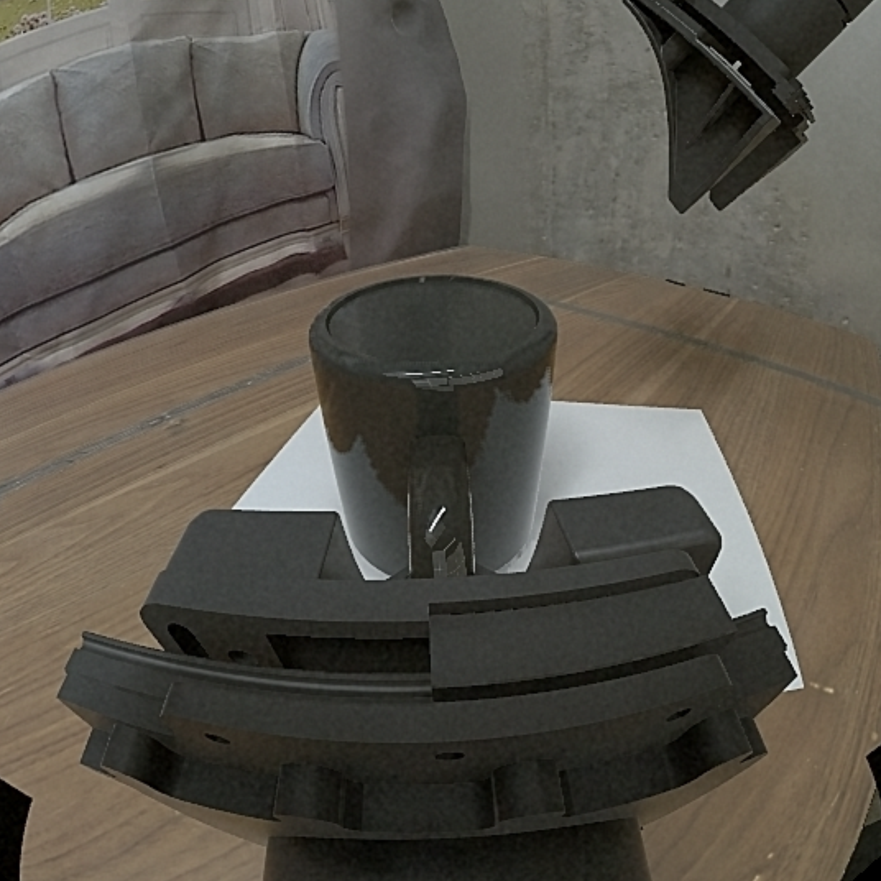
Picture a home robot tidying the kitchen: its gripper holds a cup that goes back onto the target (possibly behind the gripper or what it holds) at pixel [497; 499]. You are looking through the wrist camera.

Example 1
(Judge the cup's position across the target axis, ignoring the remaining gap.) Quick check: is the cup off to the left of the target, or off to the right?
It's off to the left.
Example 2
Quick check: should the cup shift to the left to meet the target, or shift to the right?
It should shift to the right.
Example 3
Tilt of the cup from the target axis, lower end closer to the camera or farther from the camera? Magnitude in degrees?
4° farther
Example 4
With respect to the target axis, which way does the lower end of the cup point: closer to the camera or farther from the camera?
farther
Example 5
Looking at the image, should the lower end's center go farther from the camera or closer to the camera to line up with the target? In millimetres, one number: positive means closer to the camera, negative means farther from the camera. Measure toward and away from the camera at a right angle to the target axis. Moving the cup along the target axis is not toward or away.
-14
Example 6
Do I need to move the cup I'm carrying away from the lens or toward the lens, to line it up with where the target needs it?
I need to move it away from the lens.
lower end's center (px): (439, 510)
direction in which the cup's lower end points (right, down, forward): [0.04, 0.86, 0.50]
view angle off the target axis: 48°
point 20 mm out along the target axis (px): (498, 470)
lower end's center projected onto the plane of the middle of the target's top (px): (440, 518)
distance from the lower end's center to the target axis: 32 mm
